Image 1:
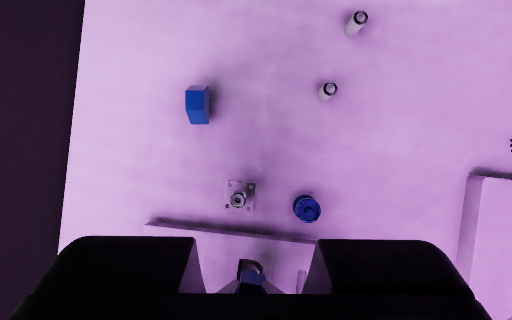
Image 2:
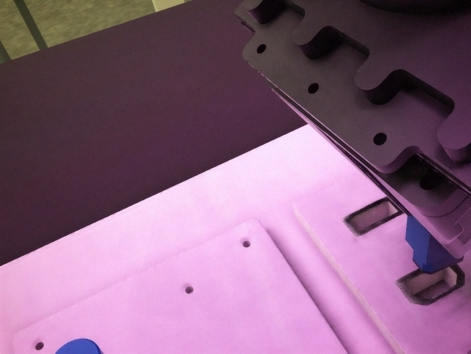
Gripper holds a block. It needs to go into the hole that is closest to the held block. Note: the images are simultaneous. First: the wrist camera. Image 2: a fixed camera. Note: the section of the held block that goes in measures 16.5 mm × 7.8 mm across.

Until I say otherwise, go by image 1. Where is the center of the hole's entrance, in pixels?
(249, 280)

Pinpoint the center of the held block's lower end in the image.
(249, 285)

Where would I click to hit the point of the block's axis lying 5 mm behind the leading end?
(249, 289)

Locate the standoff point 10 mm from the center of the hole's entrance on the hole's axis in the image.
(249, 287)

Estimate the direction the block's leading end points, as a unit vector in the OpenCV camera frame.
[-0.02, 0.02, 1.00]

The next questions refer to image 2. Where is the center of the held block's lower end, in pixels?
(439, 259)

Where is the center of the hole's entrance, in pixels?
(433, 281)

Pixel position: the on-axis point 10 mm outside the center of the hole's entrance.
(435, 265)

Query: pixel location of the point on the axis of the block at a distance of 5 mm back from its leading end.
(441, 250)

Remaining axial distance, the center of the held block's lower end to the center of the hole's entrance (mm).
12.2 mm

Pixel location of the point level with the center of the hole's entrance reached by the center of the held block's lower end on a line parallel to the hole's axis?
(437, 279)

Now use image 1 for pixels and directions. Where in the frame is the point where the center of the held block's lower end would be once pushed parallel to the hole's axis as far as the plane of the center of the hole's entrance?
(249, 276)

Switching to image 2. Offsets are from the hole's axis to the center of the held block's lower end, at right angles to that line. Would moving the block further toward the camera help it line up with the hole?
Yes

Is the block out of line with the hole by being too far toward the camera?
No

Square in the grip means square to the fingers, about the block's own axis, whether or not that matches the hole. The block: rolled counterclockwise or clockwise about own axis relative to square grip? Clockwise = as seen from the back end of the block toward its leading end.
Clockwise

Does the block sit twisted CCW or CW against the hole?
It sits twisted 3.7° CW.

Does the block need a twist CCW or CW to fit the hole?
It needs a 3.7° twist CCW.

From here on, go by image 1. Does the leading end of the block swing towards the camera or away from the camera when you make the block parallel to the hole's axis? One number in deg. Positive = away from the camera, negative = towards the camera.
-1.9
